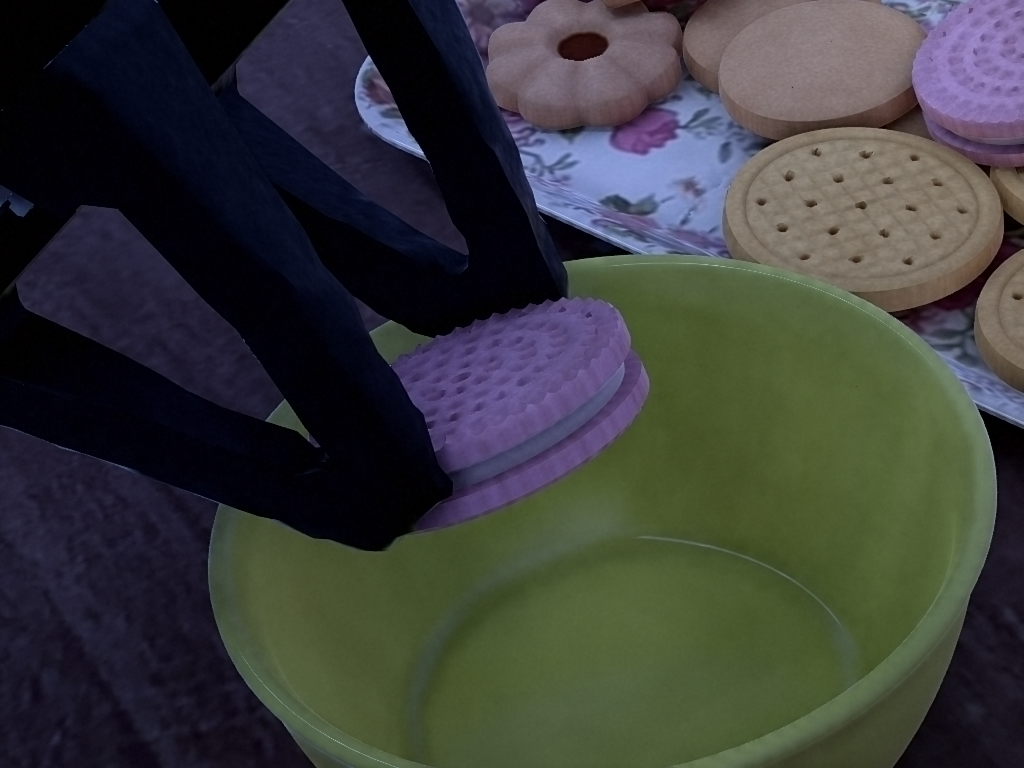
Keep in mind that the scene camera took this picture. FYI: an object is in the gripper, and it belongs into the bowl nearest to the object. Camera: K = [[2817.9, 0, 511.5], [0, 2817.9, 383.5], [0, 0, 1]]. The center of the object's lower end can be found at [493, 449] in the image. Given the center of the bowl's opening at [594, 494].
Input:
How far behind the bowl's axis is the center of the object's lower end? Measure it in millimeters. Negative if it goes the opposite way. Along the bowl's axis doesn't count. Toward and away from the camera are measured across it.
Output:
-13.4
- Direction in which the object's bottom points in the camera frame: [0.39, 0.87, 0.31]
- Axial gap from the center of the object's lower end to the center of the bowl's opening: 23.8 mm
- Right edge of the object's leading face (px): [650, 383]
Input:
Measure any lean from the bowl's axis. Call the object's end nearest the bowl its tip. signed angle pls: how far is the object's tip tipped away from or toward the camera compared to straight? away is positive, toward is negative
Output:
-20°
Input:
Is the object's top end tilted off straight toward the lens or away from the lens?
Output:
Away from the lens, 20 degrees.
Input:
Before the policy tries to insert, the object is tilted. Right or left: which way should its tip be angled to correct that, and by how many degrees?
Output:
Left, 12 degrees
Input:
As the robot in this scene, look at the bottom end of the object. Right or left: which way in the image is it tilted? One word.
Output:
right
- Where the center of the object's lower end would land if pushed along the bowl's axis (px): [520, 572]
